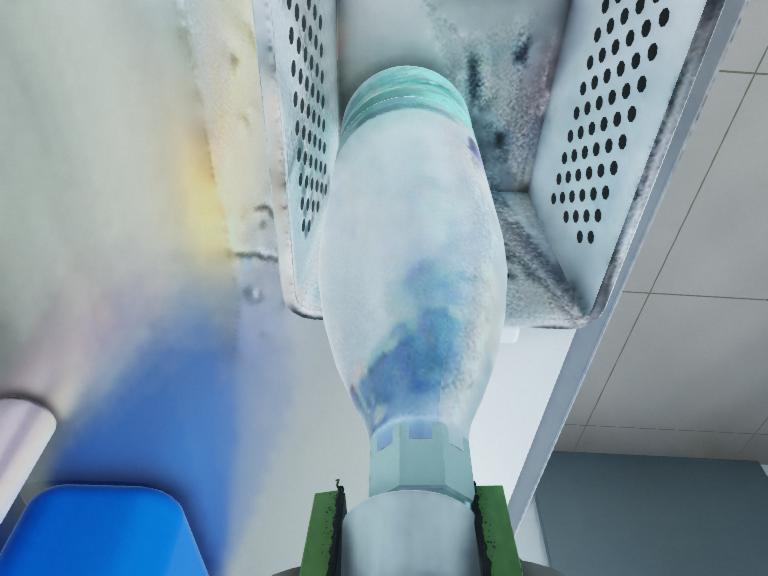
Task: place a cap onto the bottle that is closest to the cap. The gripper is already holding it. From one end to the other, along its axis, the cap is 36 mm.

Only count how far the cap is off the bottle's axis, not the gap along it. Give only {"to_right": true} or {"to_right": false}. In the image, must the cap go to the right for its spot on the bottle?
{"to_right": true}
